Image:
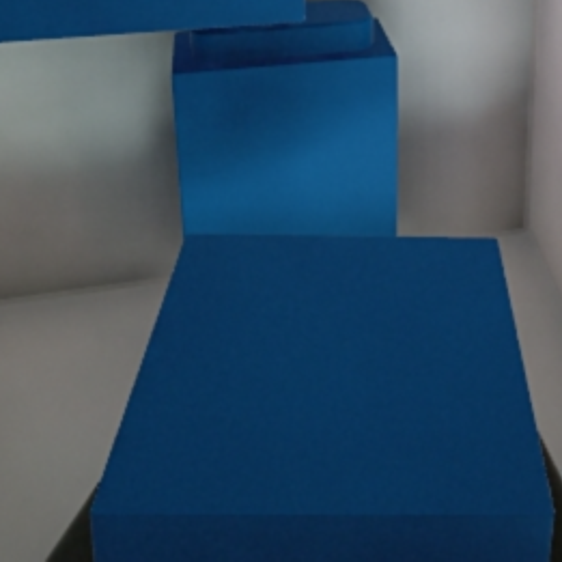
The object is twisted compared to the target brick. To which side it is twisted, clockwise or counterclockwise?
Clockwise
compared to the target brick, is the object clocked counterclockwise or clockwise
clockwise
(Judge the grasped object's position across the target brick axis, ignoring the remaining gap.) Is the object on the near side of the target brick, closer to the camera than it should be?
No
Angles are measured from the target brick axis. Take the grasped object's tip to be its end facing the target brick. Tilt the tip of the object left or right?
Left
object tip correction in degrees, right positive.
-10.7
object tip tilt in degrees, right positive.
10.7
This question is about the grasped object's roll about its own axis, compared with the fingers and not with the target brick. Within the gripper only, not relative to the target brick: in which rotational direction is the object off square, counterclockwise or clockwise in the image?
Clockwise
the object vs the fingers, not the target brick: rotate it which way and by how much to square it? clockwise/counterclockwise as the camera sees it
counterclockwise, 1.5°
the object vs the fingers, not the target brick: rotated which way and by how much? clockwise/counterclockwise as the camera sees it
clockwise, 1.5°
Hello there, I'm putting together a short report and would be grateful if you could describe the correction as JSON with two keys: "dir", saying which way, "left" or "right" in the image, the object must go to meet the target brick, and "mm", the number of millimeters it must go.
{"dir": "left", "mm": 1.3}
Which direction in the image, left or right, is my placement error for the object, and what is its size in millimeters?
Right, 1.3 mm
